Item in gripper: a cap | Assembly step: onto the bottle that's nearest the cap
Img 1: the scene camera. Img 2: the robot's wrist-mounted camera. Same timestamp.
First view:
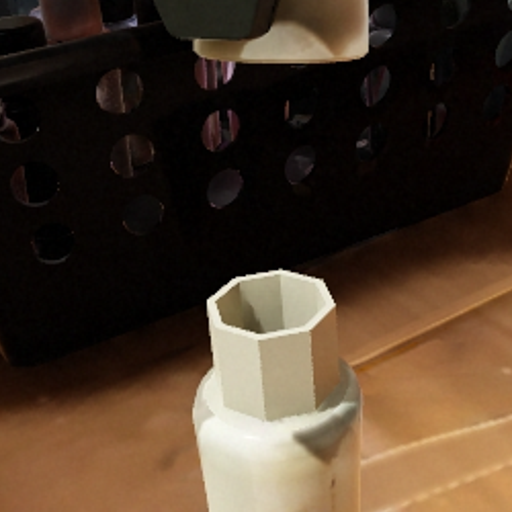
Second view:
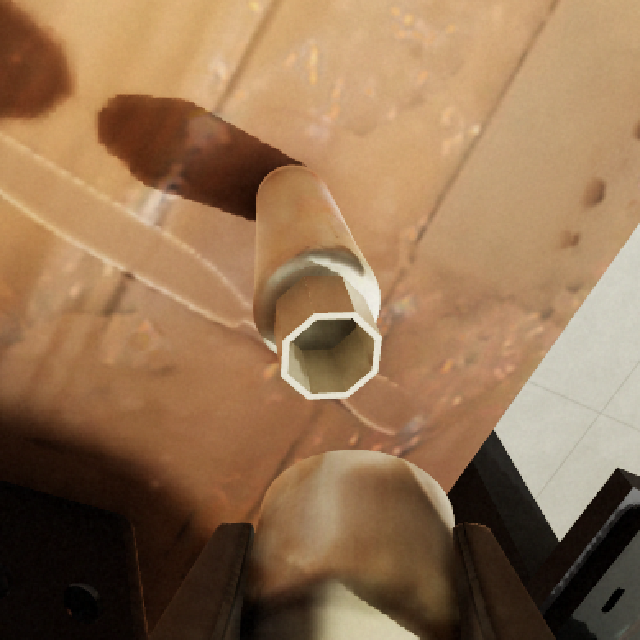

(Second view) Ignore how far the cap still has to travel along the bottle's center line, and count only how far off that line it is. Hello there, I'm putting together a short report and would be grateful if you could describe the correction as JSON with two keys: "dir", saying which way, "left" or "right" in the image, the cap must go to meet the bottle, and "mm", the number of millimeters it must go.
{"dir": "right", "mm": 2.9}
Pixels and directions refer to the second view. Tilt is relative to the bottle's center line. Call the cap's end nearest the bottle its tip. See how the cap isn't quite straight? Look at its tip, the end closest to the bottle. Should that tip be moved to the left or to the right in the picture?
Left
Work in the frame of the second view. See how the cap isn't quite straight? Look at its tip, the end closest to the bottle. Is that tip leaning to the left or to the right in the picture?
Right
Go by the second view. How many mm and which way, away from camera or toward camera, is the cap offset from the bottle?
4.2 mm toward the camera.
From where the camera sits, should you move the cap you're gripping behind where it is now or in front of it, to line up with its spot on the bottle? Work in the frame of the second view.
Behind
